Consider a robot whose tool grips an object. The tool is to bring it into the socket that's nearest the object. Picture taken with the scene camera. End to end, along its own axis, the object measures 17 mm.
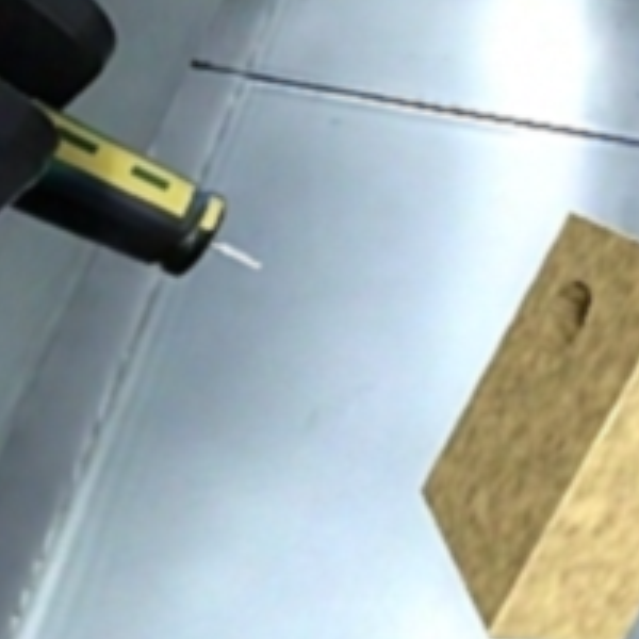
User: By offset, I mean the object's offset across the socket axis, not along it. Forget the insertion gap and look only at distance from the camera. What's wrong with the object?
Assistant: Too far from the camera.
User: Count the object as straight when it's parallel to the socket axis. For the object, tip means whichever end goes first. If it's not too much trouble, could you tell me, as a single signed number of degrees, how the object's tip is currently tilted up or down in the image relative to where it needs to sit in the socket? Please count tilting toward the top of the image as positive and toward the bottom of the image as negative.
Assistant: -4°
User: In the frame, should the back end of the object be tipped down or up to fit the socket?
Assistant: down
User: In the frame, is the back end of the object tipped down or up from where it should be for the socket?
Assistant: up
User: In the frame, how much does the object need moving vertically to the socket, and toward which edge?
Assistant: 8 mm, toward the top edge
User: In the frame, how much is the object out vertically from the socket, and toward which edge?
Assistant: 8 mm, toward the bottom edge
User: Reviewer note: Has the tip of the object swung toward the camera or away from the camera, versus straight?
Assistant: The tip has swung 5° away from the camera.
